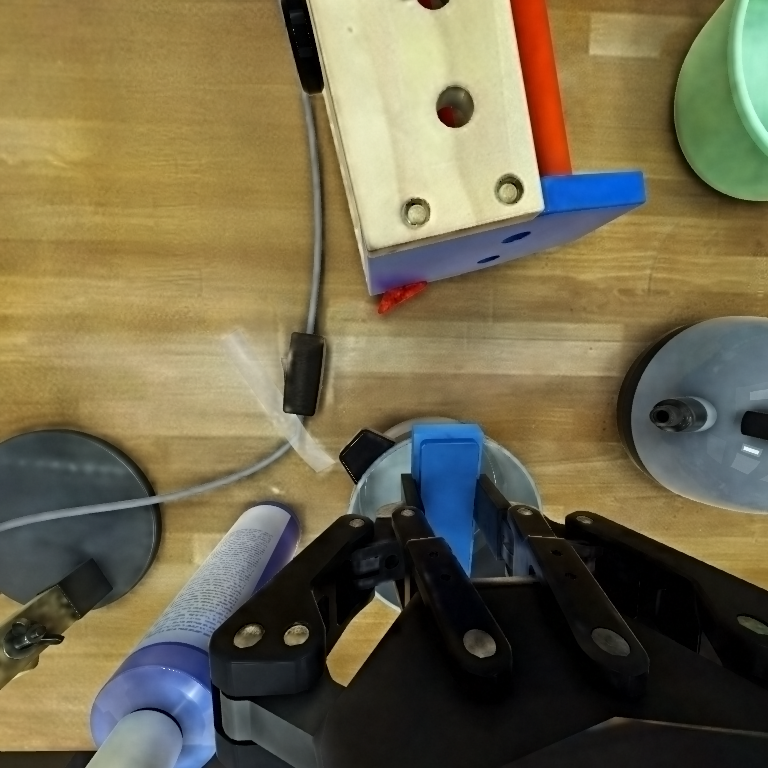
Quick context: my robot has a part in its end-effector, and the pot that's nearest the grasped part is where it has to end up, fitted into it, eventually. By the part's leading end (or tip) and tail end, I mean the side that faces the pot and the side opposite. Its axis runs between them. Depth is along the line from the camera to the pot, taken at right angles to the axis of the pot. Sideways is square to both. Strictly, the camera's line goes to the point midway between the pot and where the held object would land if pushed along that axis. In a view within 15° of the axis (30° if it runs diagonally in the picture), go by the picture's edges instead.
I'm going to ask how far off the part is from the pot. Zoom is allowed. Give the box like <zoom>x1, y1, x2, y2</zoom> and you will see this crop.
<zoom>220, 230, 670, 680</zoom>
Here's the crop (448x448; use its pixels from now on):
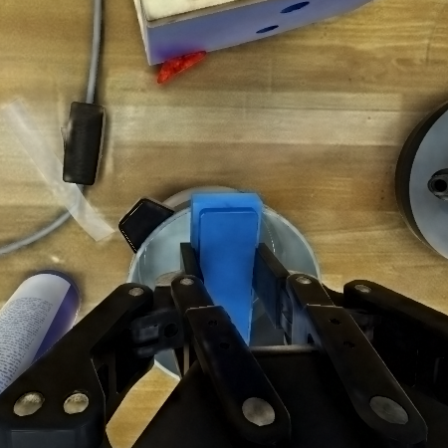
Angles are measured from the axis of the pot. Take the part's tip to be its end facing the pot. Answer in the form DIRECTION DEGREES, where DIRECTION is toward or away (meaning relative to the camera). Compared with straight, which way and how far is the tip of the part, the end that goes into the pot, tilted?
toward 10.6
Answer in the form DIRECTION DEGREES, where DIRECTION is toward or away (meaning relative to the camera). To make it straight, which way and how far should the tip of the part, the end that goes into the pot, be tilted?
away 10.6
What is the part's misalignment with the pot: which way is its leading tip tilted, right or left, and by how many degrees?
Right, 4.2 degrees
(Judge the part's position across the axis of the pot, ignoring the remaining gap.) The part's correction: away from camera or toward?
Away from the camera.
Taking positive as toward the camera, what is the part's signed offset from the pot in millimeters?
+30.4 mm
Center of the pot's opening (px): (224, 298)
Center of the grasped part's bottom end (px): (219, 276)
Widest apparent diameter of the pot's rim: 190 px
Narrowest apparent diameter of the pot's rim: 178 px
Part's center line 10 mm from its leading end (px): (223, 289)
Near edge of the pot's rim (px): (190, 211)
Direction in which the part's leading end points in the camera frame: [-0.02, -0.30, 0.95]
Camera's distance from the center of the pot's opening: 22.5 cm
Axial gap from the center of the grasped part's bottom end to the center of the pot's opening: 28.7 mm
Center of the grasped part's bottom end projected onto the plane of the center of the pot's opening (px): (210, 253)
